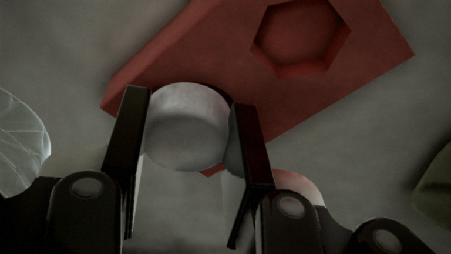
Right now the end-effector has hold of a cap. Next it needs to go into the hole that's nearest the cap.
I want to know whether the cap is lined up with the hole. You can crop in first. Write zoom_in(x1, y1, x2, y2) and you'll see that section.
zoom_in(90, 0, 280, 190)
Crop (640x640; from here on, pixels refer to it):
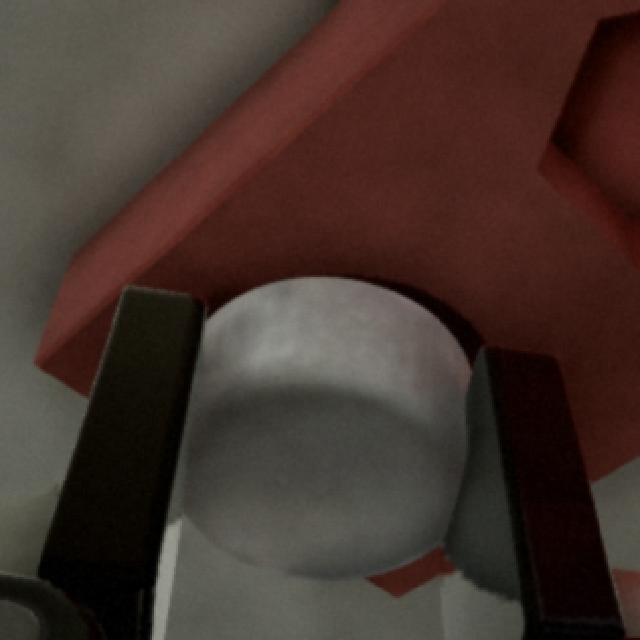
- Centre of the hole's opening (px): (354, 390)
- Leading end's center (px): (330, 392)
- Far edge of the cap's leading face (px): (321, 489)
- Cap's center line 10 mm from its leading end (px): (321, 468)
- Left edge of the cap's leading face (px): (184, 376)
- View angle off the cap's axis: 43.1°
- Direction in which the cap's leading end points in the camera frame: [0.01, -0.70, 0.72]
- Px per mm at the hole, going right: 9.9
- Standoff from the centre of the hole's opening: 5.2 mm
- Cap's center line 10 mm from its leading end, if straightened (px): (321, 468)
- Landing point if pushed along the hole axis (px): (334, 355)

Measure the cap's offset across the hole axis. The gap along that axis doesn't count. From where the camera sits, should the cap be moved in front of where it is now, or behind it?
behind

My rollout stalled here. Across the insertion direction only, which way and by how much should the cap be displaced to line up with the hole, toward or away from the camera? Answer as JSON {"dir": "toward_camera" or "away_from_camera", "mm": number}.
{"dir": "away_from_camera", "mm": 4.3}

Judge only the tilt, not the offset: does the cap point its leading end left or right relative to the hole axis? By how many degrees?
Right, 0.1°
